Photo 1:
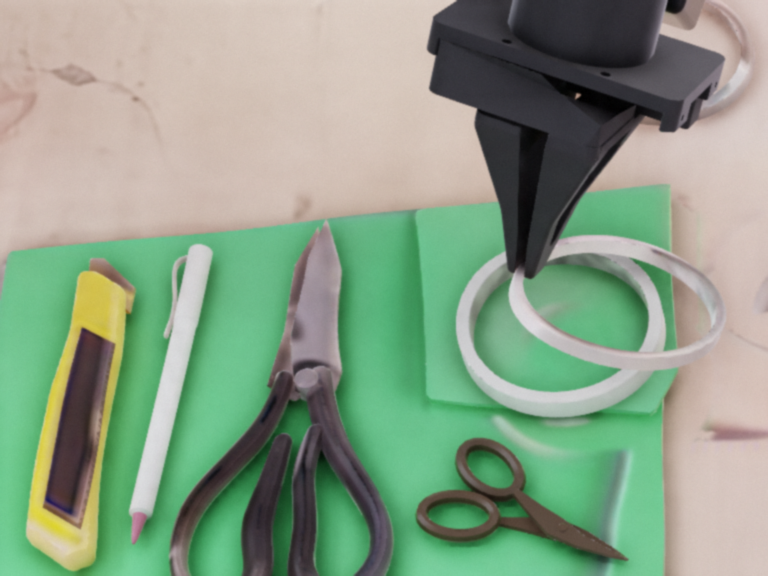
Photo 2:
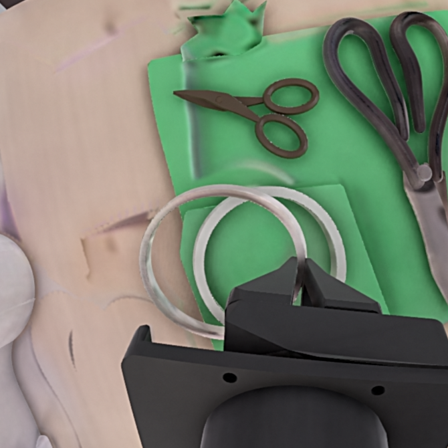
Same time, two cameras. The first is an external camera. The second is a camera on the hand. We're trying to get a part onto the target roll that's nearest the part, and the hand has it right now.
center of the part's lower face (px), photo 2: (222, 261)
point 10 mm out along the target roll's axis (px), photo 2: (273, 266)
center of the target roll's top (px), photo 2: (272, 265)
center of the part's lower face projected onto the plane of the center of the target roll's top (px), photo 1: (616, 337)

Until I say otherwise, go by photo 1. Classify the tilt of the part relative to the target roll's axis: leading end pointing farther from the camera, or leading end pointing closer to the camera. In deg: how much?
14° closer

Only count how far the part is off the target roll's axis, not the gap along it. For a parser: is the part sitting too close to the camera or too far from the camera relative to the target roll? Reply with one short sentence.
It is too close to the camera.

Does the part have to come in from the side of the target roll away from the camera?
No
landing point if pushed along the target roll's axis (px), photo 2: (223, 258)
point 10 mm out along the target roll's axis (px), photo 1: (555, 302)
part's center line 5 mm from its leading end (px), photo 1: (617, 299)
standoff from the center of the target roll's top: 18.3 mm

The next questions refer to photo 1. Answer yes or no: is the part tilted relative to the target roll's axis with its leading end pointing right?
no

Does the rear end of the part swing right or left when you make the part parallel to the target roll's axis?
left
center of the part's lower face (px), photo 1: (615, 309)
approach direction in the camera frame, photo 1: [0.12, 0.64, 0.76]
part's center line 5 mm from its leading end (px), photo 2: (220, 265)
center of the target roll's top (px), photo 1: (557, 317)

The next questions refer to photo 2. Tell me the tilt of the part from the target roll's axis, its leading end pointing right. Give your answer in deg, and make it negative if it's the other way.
10

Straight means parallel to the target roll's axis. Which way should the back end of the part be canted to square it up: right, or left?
It should be canted right.
